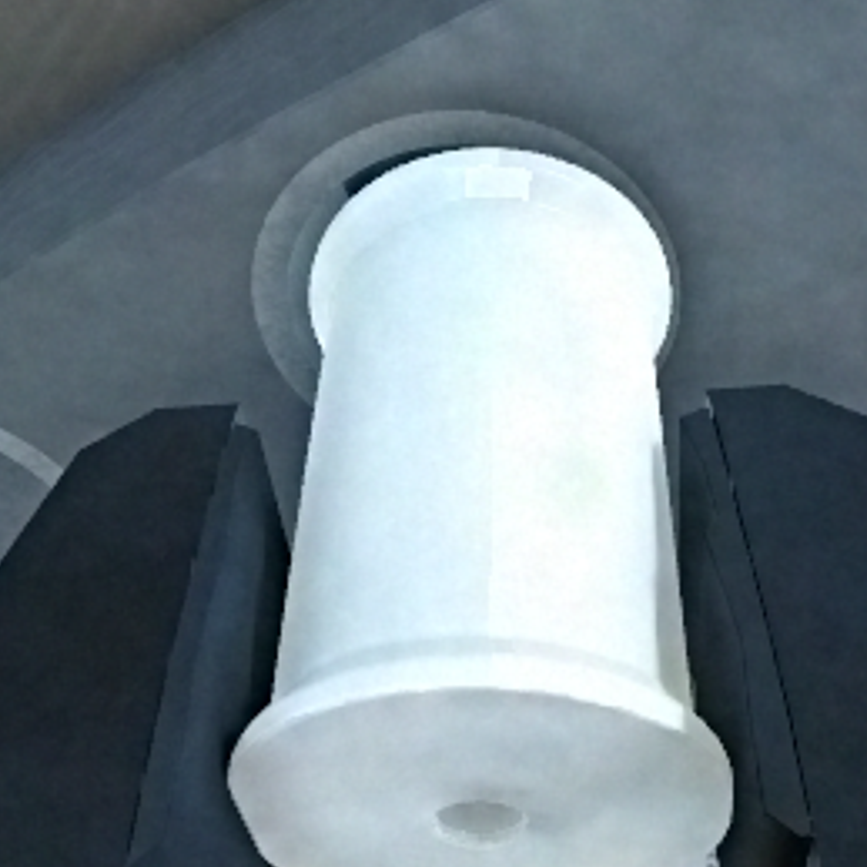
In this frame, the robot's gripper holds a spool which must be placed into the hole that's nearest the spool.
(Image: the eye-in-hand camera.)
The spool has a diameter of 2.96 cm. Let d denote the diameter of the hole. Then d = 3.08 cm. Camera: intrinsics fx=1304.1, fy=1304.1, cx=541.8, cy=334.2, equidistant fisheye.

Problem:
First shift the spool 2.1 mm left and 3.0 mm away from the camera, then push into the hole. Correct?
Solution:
Not yet. Swing the spool's rear end 5 deg toward the camera, pivoting on its leading end. Then make that move, and push it straight in.
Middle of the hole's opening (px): (464, 305)
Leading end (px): (490, 297)
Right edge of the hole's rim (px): (643, 319)
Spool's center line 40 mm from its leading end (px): (481, 712)
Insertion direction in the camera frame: [0.01, -0.59, 0.81]
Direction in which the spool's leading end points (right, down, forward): [-0.02, -0.65, 0.76]
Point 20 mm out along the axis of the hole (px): (450, 460)
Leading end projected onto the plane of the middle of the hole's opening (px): (491, 277)
